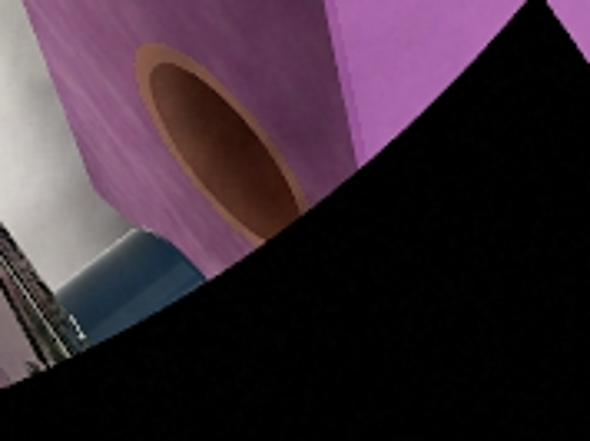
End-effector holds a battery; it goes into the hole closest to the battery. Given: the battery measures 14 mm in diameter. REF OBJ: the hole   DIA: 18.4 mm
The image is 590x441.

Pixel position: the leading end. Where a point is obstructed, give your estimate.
(193, 293)
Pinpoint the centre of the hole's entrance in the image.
(225, 157)
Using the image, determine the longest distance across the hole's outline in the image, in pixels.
230
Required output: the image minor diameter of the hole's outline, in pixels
73
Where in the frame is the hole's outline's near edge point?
(253, 130)
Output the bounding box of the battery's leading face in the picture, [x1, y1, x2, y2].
[136, 222, 251, 362]
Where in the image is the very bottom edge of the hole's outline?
(296, 246)
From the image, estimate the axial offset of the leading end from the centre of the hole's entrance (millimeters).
8.8
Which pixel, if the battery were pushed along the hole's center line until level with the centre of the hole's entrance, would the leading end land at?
(274, 226)
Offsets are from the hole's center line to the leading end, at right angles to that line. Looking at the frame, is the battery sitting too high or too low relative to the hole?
Too low
